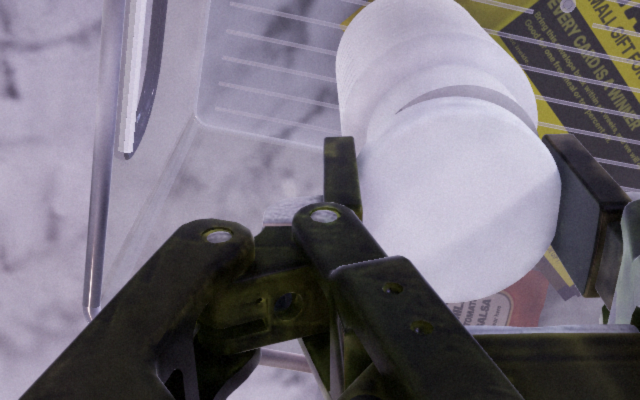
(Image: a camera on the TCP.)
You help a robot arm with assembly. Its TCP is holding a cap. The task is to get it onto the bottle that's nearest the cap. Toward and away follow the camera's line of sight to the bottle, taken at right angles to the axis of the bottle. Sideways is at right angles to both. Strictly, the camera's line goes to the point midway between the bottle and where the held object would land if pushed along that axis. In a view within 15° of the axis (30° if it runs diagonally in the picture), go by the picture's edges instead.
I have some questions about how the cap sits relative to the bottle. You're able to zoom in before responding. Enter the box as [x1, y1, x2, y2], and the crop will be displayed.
[230, 30, 530, 330]
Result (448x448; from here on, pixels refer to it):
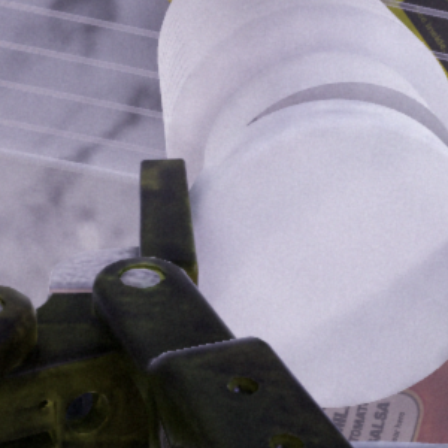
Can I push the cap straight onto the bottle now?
Not yet. Swing the cap's tail end 3.0° to the far side, pivoting on its leading end. Shift the cap 4.2 mm right and 2.3 mm to the near side. Then guide it straight on.
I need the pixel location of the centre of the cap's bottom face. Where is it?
x=325, y=244
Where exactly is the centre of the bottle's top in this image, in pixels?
x=337, y=204
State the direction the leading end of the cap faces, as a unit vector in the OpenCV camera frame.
[-0.01, -0.39, 0.92]
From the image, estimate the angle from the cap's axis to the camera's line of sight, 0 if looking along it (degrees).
25.0°
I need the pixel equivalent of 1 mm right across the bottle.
6.4
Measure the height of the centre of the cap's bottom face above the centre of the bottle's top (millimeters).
6.4 mm
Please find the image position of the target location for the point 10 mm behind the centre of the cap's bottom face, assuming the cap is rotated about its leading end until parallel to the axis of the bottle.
x=337, y=273
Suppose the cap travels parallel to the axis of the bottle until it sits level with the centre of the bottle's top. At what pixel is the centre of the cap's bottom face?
x=318, y=226
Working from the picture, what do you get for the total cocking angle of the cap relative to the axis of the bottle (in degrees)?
3.3°
